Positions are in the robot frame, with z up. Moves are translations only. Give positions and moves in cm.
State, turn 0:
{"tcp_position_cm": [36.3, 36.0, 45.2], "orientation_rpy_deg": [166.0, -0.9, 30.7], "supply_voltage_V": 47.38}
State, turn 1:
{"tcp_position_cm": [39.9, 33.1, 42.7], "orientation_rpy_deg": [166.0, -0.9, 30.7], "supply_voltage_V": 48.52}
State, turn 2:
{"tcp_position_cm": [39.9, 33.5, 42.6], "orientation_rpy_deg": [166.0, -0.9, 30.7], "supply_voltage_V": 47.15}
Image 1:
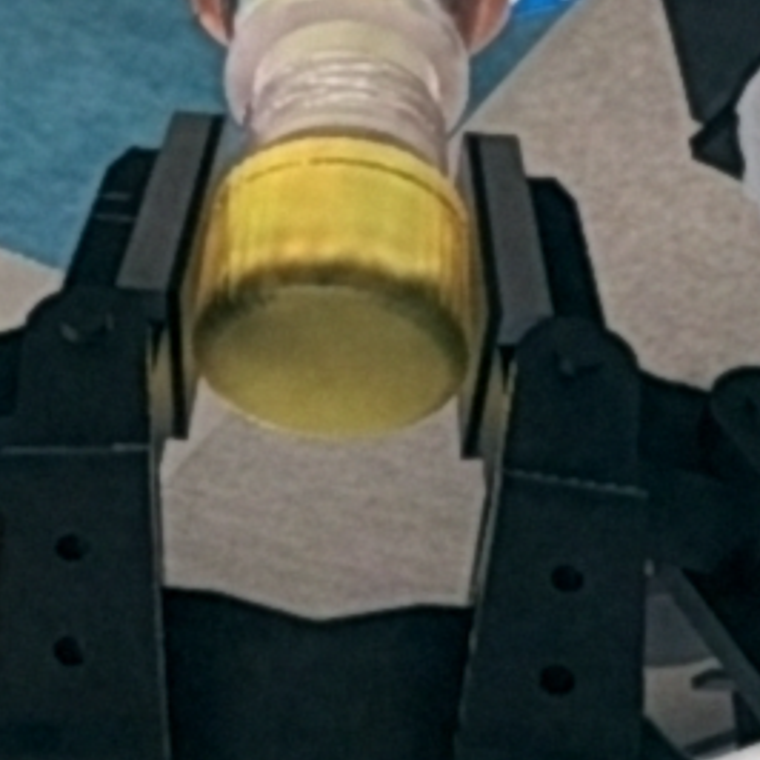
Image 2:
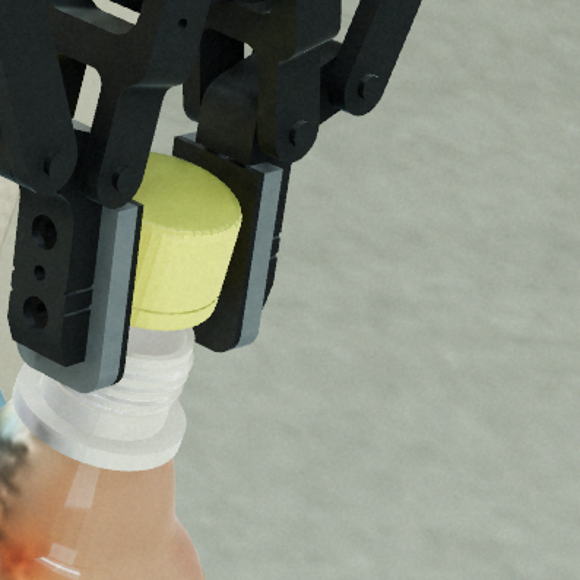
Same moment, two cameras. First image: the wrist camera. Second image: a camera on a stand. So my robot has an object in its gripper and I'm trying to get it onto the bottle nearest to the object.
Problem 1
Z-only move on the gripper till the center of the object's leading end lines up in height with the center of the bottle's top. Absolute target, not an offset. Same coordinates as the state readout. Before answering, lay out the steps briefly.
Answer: Now at [39.9, 33.5, 42.6]
Move by [0.0, 0.0, -0.7]
x: 39.9 + 0.0 = 39.9
y: 33.5 + 0.0 = 33.5
z: 42.6 - 0.7 = 41.9
Final answer: [39.9, 33.5, 41.9]

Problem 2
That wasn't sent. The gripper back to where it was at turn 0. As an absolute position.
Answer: [36.3, 36.0, 45.2]

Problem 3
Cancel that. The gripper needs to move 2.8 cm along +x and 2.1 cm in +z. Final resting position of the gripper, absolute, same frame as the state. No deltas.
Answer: [42.7, 33.5, 44.7]
